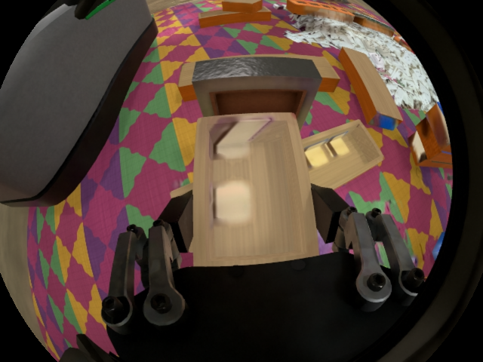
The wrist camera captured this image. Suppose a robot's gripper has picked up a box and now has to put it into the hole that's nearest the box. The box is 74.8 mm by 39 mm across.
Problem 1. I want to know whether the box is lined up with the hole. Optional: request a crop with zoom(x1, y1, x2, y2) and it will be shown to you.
zoom(80, 10, 340, 270)
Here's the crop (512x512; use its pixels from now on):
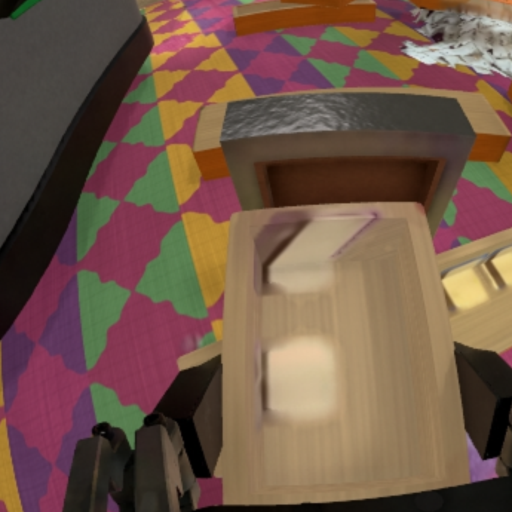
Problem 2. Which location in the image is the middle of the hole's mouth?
[350, 191]
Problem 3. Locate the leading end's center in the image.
[327, 232]
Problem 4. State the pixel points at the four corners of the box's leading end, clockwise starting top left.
[231, 212], [421, 201], [404, 253], [250, 262]
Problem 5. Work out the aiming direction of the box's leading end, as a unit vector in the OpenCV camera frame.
[-0.05, -0.95, 0.32]
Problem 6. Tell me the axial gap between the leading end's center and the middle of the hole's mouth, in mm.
27.9 mm
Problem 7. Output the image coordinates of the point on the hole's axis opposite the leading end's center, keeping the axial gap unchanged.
[356, 237]
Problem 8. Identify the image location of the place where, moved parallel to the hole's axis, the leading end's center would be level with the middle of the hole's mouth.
[323, 186]
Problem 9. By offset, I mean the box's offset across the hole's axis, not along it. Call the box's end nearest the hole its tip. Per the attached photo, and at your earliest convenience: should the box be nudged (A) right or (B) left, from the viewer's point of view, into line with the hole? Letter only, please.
A
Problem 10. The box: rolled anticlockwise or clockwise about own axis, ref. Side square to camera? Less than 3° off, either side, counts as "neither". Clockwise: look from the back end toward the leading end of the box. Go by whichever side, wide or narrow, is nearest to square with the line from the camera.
neither
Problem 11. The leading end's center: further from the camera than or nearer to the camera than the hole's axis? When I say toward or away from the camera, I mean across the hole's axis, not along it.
Nearer
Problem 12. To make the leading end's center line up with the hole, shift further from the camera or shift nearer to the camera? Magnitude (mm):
Further, 5.8 mm
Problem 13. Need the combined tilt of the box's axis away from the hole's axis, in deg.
0°
